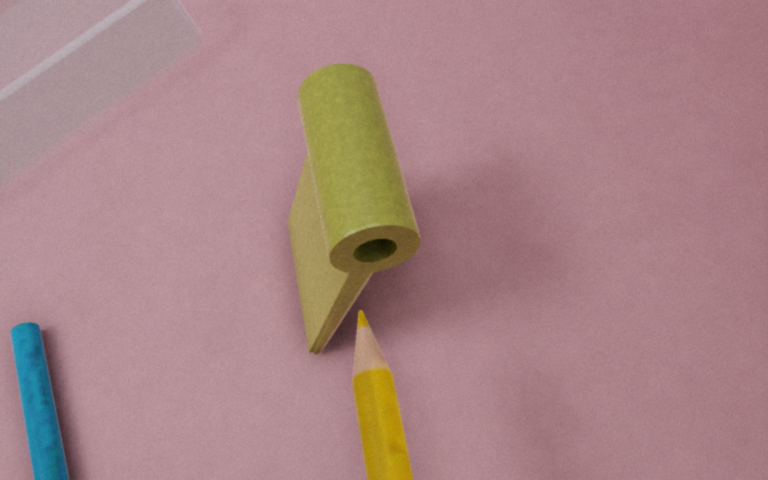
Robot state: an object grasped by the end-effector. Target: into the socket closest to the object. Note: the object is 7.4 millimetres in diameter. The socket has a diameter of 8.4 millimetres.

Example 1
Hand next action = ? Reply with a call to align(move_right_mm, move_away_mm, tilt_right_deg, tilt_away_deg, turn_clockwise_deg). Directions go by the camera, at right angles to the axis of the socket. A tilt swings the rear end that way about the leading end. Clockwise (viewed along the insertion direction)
align(5.1, -5.9, 2, 3, 0)
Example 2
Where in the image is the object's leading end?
[360, 310]
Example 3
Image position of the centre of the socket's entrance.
[375, 250]
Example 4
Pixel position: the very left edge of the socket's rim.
[352, 255]
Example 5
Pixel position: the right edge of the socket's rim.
[397, 245]
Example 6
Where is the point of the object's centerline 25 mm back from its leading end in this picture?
[384, 444]
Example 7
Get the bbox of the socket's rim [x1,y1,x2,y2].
[352, 238, 397, 262]
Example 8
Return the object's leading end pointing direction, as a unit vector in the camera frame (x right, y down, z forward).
[-0.18, -0.82, 0.54]
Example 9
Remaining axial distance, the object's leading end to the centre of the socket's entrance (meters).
0.0086 m
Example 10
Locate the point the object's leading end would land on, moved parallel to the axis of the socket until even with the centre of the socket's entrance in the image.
[352, 271]
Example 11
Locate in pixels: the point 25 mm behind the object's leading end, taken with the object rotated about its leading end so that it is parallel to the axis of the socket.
[389, 445]
